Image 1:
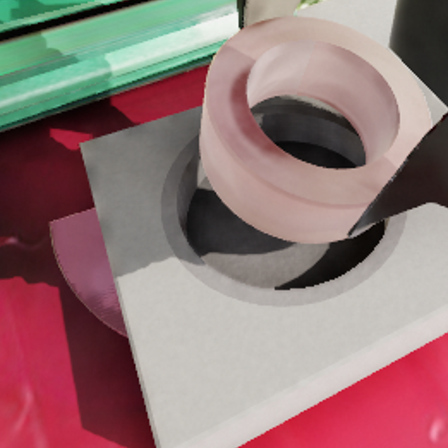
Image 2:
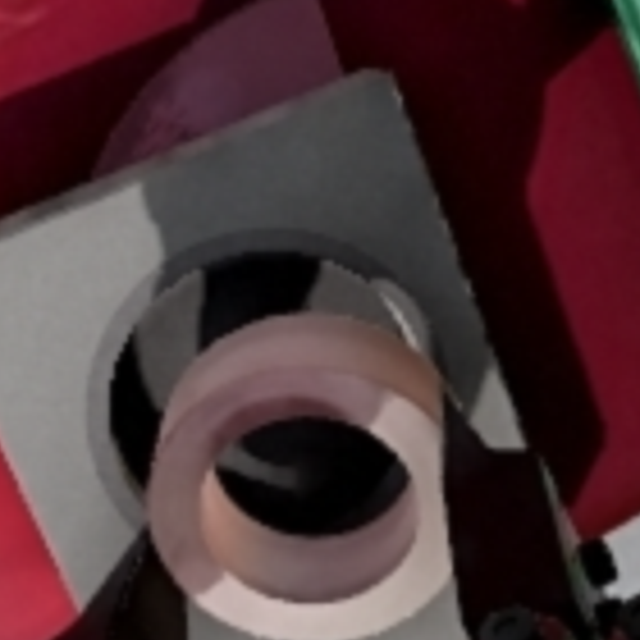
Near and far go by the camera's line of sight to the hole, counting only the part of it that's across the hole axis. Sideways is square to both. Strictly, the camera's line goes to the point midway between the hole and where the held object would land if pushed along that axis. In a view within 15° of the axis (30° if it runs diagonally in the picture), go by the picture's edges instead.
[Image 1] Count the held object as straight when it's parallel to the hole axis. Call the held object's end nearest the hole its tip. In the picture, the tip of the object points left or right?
left
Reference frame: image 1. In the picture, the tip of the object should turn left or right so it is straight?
right
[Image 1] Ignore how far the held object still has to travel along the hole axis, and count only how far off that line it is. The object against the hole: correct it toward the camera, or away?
toward the camera
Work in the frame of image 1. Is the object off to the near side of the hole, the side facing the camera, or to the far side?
far
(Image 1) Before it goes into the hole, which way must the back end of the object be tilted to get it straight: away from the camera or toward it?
The back end must be tilted 8° away from the camera.
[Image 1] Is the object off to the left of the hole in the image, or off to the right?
It's off to the right.
